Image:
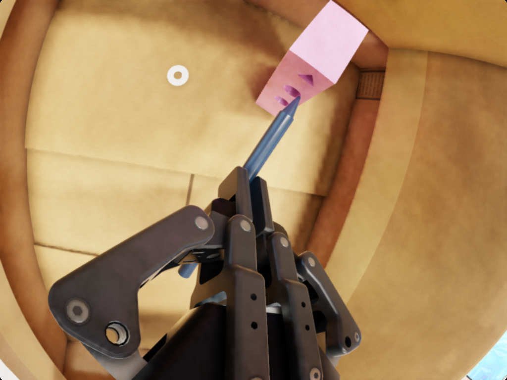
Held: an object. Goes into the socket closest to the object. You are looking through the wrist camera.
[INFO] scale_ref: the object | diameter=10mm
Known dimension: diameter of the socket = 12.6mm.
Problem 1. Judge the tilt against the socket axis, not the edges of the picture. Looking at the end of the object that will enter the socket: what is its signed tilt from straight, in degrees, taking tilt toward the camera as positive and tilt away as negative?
6.1°

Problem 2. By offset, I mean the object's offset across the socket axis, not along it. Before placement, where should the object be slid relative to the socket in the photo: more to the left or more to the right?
It should be slid more to the left.

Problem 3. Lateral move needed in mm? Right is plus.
-5.0 mm

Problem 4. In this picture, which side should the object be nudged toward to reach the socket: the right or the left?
It should be nudged toward the left.

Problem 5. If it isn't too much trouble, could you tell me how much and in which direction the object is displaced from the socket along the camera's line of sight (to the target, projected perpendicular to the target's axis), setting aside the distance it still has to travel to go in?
6.0 mm toward the camera

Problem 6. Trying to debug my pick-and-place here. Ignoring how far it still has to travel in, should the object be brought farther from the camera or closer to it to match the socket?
Farther

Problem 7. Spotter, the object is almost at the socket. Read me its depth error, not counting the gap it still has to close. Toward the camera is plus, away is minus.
+6.0 mm
